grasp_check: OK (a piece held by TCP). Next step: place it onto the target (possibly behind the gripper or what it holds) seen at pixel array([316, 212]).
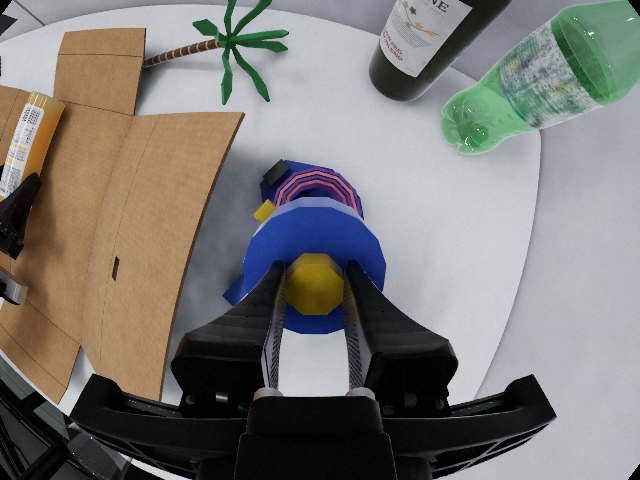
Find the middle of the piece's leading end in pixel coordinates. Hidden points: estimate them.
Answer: (314, 257)
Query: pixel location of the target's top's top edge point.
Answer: (316, 167)
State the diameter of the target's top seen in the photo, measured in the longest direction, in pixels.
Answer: 91
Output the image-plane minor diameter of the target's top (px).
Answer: 89
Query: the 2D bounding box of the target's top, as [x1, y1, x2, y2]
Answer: [271, 167, 361, 257]
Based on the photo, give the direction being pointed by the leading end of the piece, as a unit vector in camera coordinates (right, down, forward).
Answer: [-0.02, -0.32, 0.95]
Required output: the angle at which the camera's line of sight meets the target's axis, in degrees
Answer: 5
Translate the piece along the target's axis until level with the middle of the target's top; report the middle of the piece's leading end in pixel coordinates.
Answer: (312, 253)
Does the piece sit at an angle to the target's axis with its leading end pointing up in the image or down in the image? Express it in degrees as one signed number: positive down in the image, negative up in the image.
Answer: -17
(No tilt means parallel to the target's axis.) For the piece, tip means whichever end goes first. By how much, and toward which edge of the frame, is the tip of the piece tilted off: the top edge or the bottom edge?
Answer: 17° toward the top edge
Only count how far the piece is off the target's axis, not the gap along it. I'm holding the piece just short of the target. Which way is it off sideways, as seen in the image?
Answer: Left.
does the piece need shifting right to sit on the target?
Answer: yes
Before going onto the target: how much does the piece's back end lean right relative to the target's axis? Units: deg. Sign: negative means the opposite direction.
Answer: -3
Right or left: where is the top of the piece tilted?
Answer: left
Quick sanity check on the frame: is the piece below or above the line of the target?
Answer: Below
